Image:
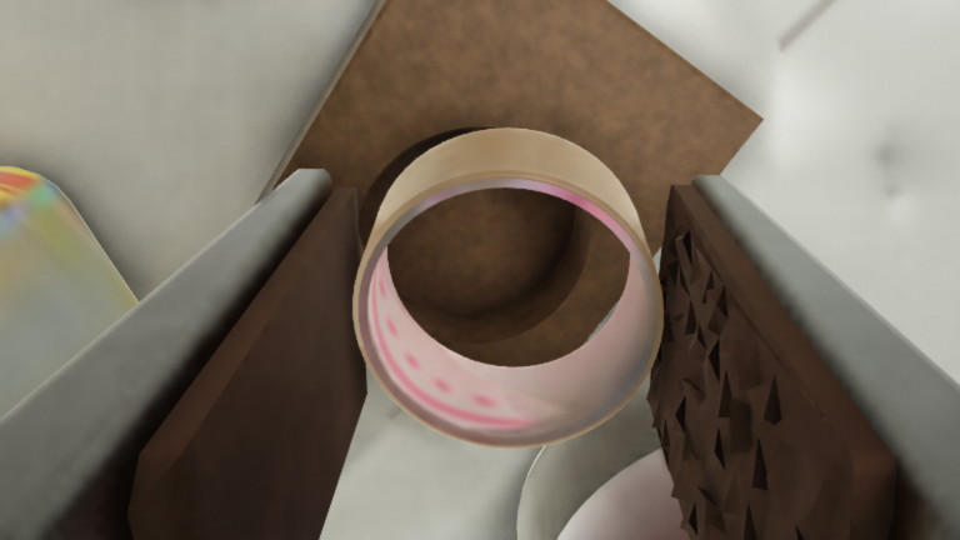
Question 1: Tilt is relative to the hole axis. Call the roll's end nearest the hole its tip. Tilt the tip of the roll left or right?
Left
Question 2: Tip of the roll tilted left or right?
Right
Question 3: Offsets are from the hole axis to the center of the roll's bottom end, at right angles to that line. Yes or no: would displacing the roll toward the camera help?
No
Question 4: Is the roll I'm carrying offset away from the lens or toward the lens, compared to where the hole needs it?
It's offset toward the lens.
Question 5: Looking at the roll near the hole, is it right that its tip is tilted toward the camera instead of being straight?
No
